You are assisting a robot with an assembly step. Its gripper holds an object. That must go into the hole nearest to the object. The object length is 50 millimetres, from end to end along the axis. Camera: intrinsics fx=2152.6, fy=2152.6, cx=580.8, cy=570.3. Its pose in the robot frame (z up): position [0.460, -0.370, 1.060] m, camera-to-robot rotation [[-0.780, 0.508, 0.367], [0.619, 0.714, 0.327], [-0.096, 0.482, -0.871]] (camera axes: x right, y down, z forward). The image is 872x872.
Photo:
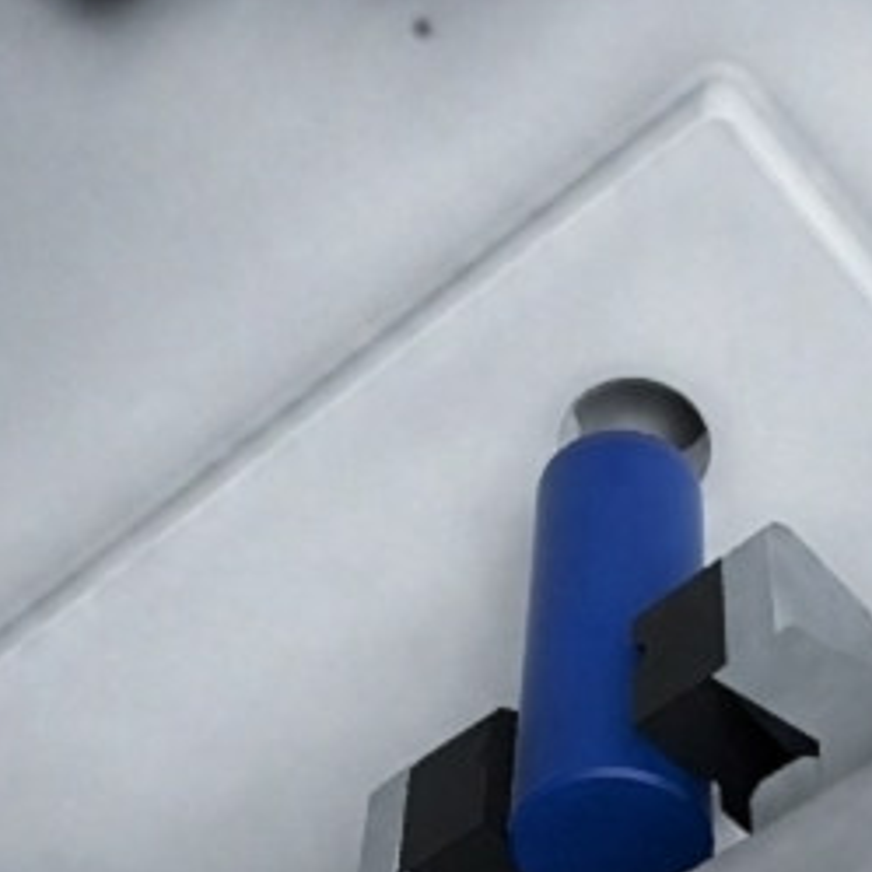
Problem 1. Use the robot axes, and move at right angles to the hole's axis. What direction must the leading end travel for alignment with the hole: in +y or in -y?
+y
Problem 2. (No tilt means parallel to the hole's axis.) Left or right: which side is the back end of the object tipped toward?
Right
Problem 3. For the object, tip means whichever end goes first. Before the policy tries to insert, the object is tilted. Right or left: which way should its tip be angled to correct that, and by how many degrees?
Right, 4.8 degrees
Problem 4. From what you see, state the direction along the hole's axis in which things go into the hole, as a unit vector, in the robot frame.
[0.00, 0.00, -1.00]
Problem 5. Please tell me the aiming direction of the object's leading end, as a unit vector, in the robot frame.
[-0.02, -0.14, -0.99]
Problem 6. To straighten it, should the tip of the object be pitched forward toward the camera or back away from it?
The tip should be pitched back away from the camera.
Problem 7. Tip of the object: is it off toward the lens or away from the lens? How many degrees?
Toward the lens, 6.3°
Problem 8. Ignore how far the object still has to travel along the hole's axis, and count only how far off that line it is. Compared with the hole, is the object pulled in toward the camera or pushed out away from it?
Pulled in
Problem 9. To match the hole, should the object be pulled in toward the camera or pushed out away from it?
Pushed out
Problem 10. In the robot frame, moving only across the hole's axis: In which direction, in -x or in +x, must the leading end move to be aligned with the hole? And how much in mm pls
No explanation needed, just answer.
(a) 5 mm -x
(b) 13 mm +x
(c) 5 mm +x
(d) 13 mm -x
c
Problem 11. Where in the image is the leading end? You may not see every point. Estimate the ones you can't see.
[619, 497]
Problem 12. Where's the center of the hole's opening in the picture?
[633, 448]
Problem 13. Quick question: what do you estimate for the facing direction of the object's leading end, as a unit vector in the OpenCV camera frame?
[0.03, -0.59, 0.81]
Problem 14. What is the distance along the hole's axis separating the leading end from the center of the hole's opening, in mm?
27 mm
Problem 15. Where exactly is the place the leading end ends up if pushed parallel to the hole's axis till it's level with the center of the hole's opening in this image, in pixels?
[639, 383]
